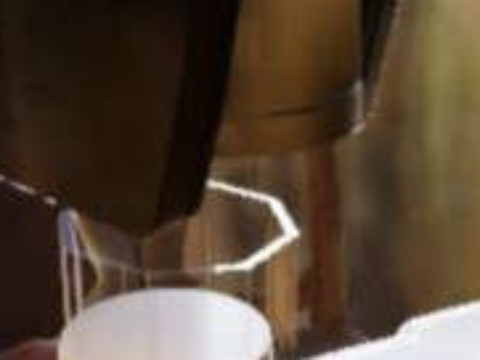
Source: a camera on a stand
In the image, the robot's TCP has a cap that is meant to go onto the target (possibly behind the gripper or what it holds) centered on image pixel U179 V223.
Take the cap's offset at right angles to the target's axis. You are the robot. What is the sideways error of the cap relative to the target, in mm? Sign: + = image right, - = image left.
+3.6 mm
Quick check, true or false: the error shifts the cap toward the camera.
True
